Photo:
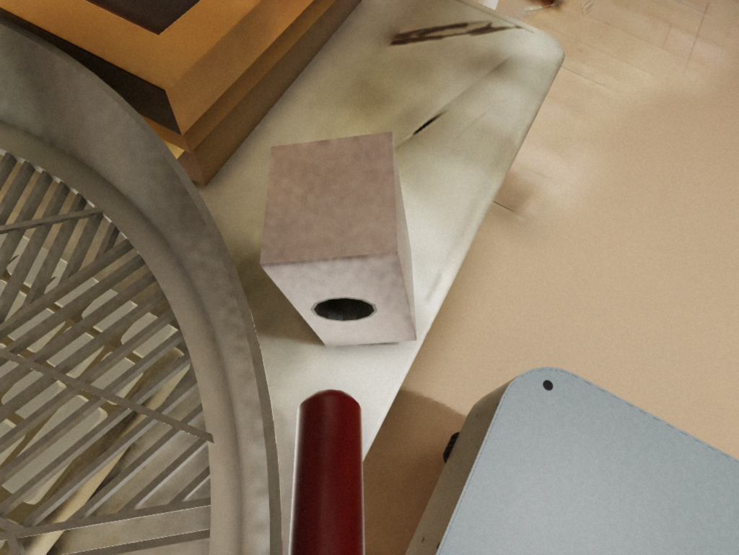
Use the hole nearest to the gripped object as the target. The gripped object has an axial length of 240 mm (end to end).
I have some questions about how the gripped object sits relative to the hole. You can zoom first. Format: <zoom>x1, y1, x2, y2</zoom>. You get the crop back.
<zoom>160, 235, 480, 555</zoom>
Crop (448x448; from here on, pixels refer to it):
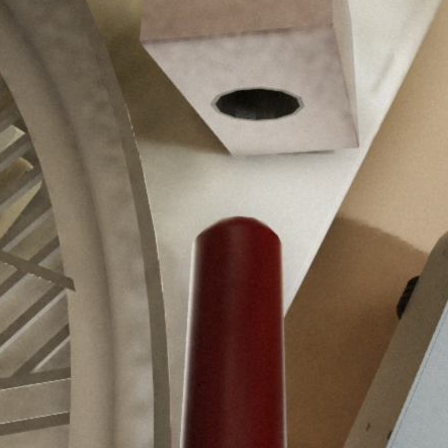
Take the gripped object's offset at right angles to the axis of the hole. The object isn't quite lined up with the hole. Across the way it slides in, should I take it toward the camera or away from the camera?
toward
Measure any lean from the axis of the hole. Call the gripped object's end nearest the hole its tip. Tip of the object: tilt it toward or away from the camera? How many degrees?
Toward, 10°
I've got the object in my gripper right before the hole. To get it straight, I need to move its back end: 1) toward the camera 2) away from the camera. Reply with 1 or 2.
2
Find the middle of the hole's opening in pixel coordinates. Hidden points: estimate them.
(257, 105)
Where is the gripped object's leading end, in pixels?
(237, 227)
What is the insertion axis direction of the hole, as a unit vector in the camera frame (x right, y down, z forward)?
[-0.02, -0.90, 0.44]
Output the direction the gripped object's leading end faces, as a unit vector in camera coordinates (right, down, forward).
[-0.03, -0.81, 0.58]
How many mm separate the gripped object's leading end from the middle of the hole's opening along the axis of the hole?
31 mm
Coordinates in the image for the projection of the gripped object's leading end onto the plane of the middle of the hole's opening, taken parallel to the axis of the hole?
(240, 107)
